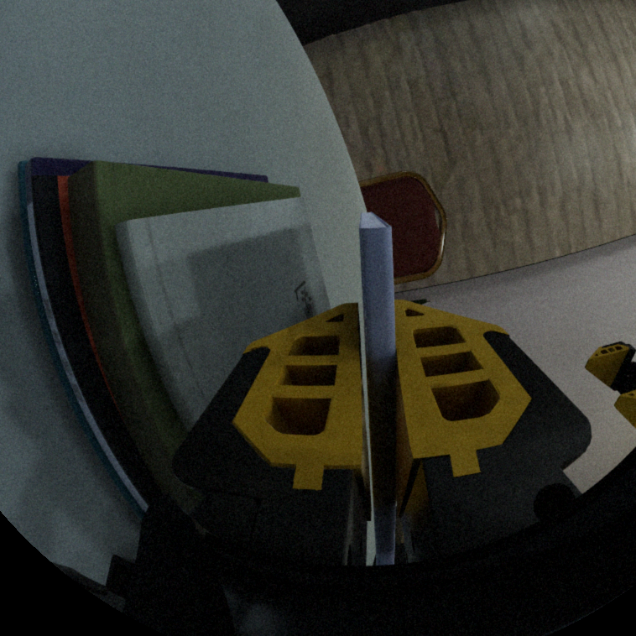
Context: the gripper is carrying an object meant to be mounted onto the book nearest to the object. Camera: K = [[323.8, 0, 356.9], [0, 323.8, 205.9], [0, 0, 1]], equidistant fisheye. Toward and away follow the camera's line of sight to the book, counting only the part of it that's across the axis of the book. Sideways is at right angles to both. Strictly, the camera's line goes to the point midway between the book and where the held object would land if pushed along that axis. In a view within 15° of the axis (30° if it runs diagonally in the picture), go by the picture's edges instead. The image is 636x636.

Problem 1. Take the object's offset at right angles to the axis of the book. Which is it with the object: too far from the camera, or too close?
Too close to the camera, 2 mm.
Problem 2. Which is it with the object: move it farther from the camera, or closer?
Move it farther from the camera, 2 mm.
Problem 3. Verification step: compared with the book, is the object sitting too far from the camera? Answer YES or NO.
NO
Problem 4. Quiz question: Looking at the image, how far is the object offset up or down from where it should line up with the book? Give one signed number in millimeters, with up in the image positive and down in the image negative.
-21 mm
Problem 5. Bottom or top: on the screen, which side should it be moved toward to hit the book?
top
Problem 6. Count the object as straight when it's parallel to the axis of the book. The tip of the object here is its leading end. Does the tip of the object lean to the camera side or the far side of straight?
It leans to the camera side, by 15.6°.
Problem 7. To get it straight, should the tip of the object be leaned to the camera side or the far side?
Lean it 15.6° to the far side.
